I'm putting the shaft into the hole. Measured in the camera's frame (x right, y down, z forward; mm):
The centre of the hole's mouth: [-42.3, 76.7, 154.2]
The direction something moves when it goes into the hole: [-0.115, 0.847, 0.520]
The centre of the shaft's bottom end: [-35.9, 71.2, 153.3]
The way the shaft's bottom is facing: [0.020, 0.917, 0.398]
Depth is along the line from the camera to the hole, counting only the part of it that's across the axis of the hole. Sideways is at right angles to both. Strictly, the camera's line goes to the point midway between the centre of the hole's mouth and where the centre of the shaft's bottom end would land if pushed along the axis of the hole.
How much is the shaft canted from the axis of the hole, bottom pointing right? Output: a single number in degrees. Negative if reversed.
6
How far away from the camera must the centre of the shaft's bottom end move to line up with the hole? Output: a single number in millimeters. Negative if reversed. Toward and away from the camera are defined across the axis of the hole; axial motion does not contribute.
-0.6
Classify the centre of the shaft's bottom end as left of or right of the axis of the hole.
Right
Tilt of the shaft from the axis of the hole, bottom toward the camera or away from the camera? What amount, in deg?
Toward, 10 deg
